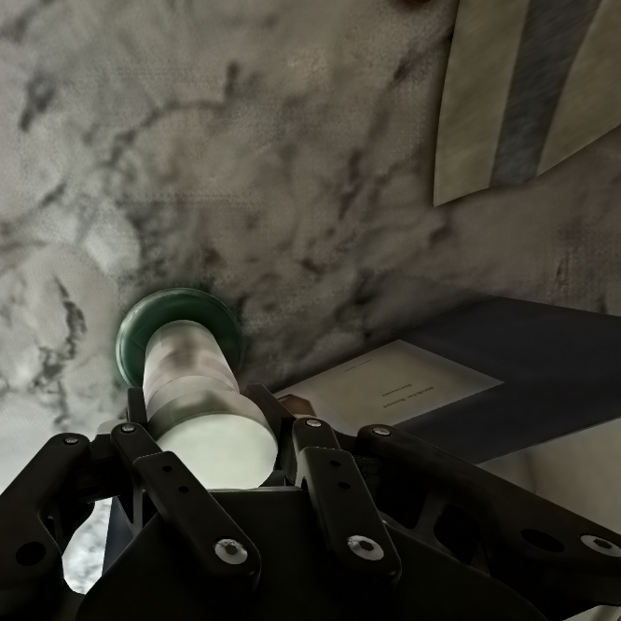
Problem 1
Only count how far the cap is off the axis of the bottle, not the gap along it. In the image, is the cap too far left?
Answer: No
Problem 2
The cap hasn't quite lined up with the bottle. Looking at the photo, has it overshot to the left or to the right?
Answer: It has overshot to the right.
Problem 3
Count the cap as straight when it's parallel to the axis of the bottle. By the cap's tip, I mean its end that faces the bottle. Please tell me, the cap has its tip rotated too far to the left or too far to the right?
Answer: Too far to the left.
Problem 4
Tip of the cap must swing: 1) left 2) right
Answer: 2
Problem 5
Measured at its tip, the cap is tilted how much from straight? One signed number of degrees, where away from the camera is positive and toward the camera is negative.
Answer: -11°
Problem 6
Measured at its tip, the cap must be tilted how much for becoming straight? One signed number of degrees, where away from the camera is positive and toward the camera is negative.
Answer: +11°
